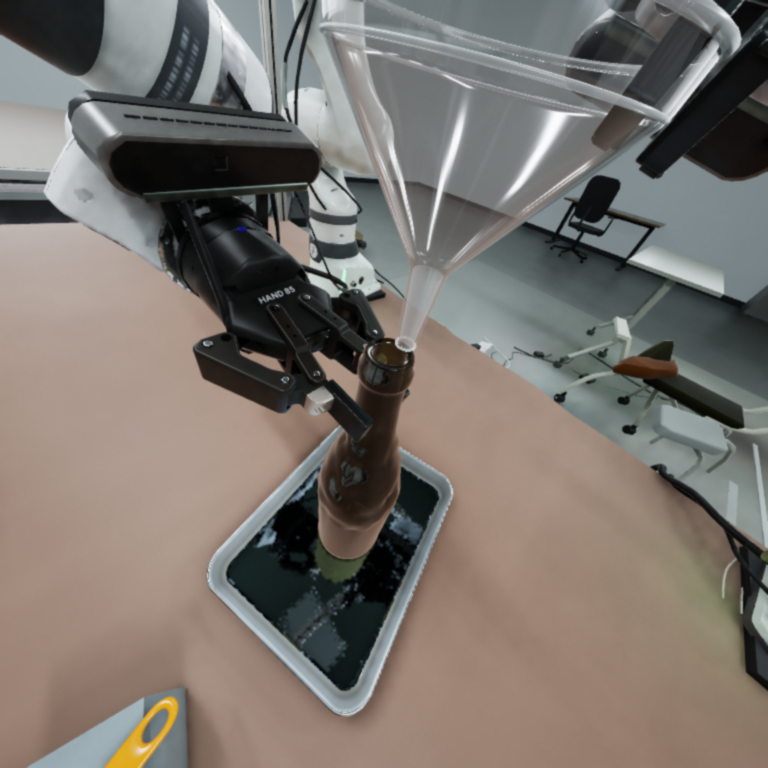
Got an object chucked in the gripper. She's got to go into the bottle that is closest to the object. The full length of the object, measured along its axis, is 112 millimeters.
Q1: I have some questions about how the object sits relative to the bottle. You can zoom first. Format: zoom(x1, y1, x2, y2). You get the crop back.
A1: zoom(350, 270, 480, 400)
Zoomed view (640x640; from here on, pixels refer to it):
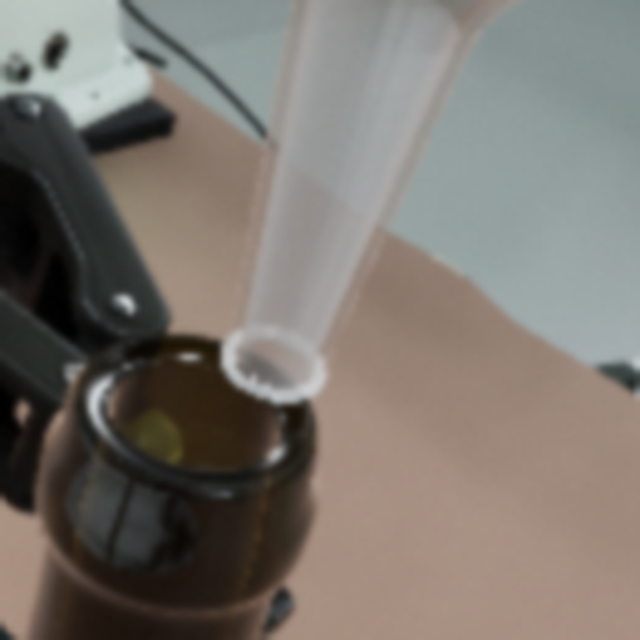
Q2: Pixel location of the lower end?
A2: x=272, y=368
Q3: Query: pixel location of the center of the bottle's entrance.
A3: x=196, y=408
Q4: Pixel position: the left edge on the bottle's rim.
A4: x=110, y=385
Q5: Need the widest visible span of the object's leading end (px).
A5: 108
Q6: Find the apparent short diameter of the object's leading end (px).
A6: 68
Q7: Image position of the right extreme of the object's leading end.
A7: x=324, y=383
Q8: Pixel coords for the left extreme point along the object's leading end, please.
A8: x=220, y=354
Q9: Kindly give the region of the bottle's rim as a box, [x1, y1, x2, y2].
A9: [108, 353, 284, 467]
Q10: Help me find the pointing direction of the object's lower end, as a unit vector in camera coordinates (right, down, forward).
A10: [-0.18, 0.64, 0.74]
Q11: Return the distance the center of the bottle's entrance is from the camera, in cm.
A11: 14.7 cm
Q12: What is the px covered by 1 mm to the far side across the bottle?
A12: 5.4
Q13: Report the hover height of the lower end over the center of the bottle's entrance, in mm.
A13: 2.4
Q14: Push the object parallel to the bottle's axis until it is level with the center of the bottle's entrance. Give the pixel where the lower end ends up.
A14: x=267, y=385
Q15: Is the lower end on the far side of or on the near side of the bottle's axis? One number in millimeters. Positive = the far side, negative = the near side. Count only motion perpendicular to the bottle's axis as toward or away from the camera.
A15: 7.6
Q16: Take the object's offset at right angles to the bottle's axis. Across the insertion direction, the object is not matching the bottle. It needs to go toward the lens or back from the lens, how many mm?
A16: Toward the lens, 7.6 mm.
